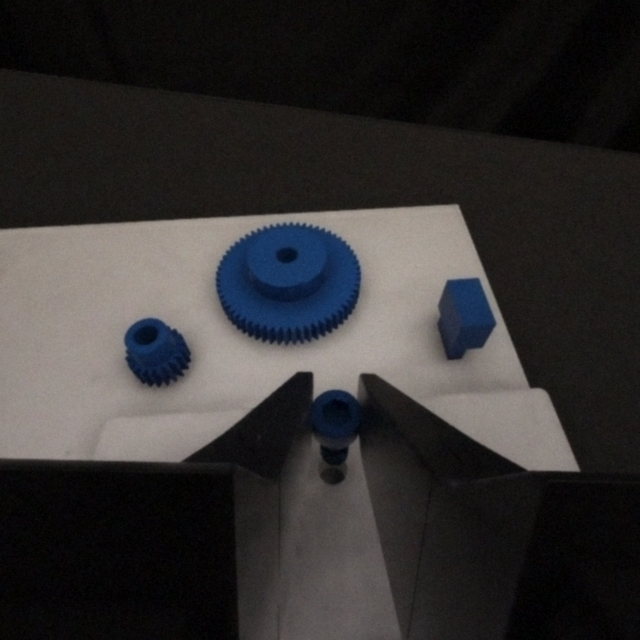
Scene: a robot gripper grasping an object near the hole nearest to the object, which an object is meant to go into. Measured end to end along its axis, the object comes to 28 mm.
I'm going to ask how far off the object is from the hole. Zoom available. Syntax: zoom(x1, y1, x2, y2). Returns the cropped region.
zoom(270, 390, 390, 510)
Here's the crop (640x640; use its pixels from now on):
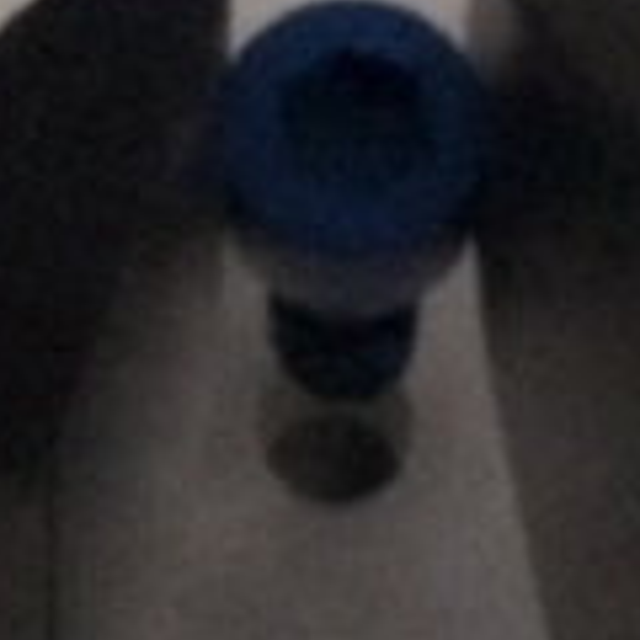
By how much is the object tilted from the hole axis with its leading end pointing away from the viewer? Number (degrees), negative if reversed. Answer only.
-1
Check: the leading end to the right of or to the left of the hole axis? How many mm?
Right, 0.3 mm
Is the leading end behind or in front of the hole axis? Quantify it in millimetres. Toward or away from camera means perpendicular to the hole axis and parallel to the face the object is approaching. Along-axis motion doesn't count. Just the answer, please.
Behind, 2.8 mm
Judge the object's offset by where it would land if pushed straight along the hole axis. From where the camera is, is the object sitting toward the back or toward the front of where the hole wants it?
back
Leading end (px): (343, 329)
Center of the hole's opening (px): (333, 422)
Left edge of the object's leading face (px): (269, 324)
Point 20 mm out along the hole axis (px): (339, 308)
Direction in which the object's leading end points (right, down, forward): [0.01, 0.59, 0.81]
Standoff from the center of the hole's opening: 8.2 mm
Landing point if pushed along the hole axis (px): (340, 374)
